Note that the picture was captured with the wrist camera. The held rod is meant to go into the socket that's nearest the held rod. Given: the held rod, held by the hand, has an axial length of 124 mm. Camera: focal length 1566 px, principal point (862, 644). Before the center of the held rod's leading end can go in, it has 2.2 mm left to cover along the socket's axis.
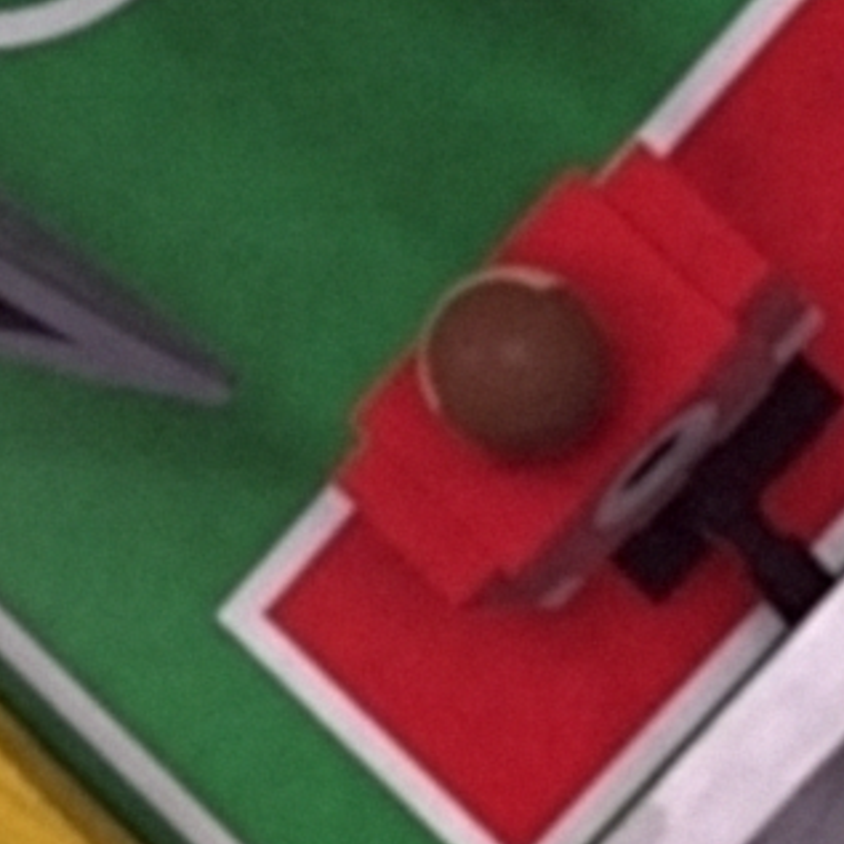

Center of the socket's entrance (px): (655, 465)
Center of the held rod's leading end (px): (699, 473)
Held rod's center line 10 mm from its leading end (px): (786, 575)
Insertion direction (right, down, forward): [-0.73, -0.68, 0.05]
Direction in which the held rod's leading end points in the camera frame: [-0.65, -0.75, 0.13]
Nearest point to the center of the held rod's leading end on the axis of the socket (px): (678, 486)
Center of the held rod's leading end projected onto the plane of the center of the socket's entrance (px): (677, 452)
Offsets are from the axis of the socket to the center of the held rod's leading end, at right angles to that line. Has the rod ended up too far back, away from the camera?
Yes
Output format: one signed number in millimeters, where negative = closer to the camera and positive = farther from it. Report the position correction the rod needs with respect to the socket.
-2.3
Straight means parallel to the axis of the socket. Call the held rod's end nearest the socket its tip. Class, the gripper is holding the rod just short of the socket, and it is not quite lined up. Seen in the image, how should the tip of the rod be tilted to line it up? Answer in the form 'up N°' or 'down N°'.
down 6°
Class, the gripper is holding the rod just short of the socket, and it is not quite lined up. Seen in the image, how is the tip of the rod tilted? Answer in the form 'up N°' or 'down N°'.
up 6°
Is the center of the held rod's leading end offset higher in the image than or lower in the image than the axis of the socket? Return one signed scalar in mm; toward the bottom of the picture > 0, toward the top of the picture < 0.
-1.7
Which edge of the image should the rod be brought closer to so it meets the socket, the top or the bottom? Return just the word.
bottom
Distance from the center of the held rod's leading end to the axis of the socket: 2.9 mm
